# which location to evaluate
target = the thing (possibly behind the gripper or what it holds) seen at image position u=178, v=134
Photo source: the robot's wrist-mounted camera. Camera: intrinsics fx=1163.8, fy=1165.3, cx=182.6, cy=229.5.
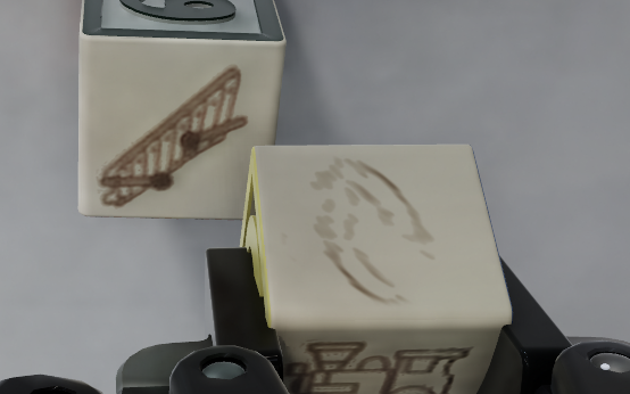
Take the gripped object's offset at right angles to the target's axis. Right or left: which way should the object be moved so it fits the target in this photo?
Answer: left
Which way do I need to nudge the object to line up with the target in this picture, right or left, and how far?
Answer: Left, 22.2 mm
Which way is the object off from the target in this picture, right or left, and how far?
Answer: Right, 22.2 mm
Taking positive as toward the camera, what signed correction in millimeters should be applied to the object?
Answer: +10.5 mm
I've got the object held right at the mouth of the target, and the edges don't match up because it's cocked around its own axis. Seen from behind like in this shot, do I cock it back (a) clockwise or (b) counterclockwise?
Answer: a
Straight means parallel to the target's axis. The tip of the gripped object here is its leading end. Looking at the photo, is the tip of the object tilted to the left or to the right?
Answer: To the right.
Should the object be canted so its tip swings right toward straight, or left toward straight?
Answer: Left
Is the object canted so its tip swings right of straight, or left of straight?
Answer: Right
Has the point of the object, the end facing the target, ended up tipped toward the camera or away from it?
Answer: Toward the camera
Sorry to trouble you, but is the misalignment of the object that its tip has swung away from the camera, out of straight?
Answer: No
